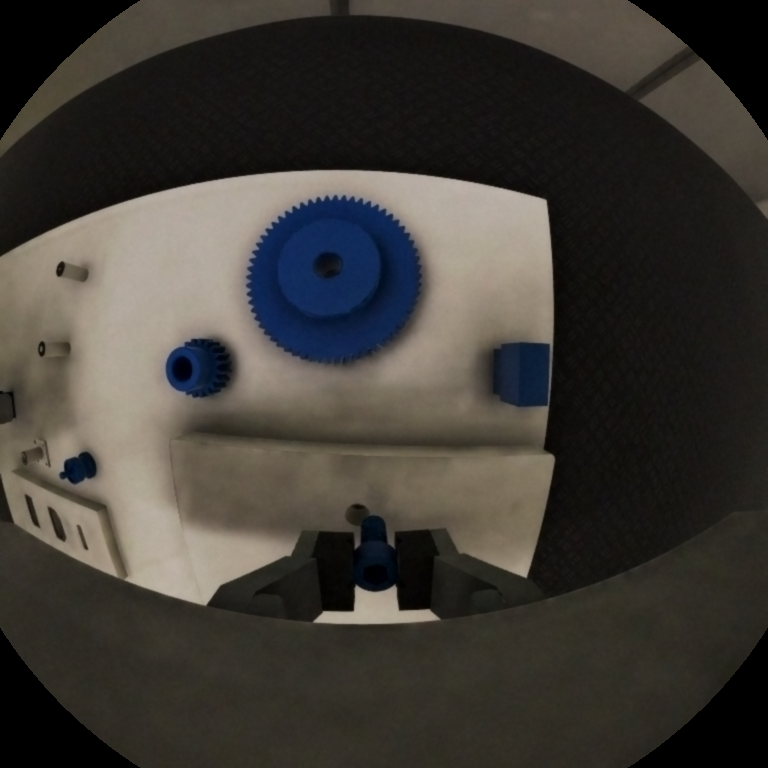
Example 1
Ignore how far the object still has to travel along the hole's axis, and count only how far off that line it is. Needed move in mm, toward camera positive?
-0.7 mm

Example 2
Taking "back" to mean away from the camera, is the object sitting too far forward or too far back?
too far forward

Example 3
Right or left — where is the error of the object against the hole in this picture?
Right

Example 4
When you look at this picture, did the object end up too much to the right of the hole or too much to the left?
right
